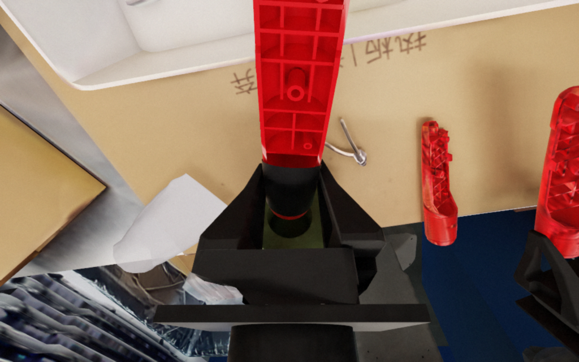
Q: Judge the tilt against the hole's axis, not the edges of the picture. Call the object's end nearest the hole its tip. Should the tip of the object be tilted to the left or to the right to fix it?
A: The tip should be tilted to the right.
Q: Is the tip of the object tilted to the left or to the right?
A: The tip is tilted to the left.
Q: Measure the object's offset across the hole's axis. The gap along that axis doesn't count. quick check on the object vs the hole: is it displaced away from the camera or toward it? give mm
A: away from the camera, 6.4 mm
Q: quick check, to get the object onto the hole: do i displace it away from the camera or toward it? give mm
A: toward the camera, 6.4 mm
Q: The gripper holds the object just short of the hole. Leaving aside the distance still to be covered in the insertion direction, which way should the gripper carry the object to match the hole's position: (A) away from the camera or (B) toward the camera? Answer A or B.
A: B
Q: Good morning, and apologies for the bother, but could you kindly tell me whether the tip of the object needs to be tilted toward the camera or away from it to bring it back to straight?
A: Away
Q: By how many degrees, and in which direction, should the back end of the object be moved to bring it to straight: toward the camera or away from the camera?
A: 6°, toward the camera
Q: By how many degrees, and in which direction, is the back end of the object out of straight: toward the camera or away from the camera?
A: 6°, away from the camera
